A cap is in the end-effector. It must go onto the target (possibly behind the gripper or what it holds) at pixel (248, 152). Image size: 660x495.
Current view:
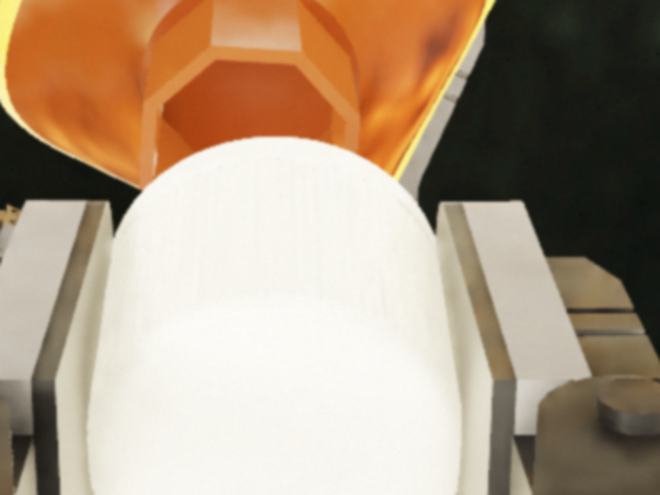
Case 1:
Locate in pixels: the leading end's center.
[274, 283]
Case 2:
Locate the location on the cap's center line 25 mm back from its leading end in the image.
[275, 460]
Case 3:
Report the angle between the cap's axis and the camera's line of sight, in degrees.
32°
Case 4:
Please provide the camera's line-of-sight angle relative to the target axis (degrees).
19°
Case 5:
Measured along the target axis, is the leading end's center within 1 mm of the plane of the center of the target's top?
No
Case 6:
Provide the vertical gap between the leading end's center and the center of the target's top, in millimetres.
28.3 mm
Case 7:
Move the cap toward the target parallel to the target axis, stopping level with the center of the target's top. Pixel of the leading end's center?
[271, 173]
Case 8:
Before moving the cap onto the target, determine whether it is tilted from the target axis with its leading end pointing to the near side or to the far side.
Near side
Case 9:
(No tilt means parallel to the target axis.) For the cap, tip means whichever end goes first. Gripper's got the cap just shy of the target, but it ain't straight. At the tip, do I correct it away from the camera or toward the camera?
Away
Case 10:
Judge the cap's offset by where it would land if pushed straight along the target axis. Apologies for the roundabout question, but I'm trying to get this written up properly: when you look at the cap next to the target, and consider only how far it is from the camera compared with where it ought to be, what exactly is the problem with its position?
It's too far from the camera
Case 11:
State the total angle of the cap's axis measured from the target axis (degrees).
9°
